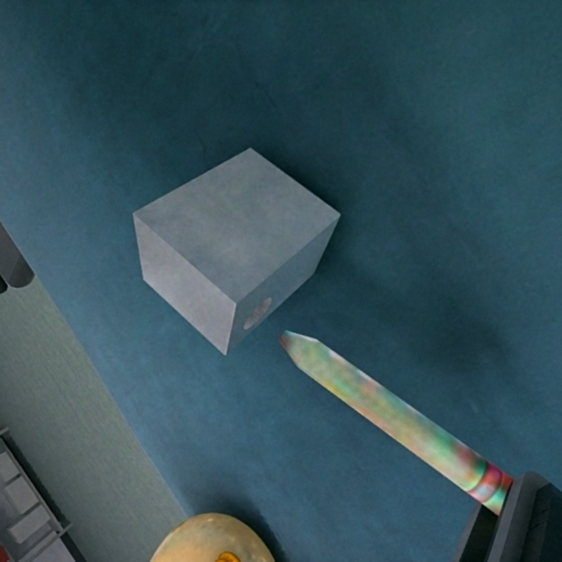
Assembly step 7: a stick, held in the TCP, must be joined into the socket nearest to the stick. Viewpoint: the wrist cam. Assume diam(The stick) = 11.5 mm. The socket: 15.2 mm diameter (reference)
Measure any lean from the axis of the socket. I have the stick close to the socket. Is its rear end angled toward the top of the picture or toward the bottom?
Top
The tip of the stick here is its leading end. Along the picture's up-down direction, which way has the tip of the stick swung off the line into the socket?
Downward
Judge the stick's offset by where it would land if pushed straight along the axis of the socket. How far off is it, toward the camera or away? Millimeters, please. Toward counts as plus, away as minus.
+4.5 mm
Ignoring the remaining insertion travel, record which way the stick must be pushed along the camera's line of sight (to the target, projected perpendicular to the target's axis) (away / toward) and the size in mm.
Away, 4.5 mm
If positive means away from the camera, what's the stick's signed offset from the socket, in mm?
-4.5 mm
